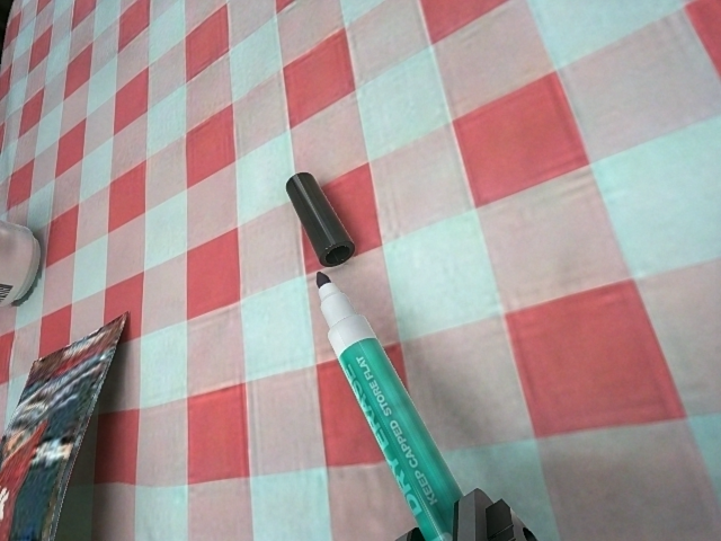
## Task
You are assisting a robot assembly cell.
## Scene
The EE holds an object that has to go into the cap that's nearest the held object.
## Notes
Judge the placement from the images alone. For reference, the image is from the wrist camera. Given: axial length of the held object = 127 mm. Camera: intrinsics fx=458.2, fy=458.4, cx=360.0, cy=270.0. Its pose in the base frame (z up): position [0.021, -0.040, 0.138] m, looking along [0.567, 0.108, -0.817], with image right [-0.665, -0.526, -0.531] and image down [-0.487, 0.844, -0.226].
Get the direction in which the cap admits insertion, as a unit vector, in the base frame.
[0.93, -0.37, 0.00]

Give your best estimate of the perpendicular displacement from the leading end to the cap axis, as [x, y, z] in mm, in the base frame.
[-1.3, -3.2, -16.5]

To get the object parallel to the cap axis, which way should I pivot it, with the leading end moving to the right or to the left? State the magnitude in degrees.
1° right

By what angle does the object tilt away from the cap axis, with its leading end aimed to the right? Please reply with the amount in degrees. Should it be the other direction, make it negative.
-1

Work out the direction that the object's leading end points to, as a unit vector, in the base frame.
[0.94, -0.33, -0.06]

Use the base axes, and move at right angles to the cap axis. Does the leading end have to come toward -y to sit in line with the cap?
Yes

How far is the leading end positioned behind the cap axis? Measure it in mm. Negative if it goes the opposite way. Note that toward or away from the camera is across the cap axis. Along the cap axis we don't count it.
-13.6

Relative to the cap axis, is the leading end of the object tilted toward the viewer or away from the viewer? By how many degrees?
4° away

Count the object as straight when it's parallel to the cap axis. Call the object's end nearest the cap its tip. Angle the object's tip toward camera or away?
toward
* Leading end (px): x=318, y=272
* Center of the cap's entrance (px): x=337, y=254
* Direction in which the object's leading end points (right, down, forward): [-0.43, -0.72, 0.54]
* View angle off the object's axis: 55°

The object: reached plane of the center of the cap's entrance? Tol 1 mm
No
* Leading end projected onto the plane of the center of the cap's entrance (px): x=307, y=249
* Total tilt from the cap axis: 4°
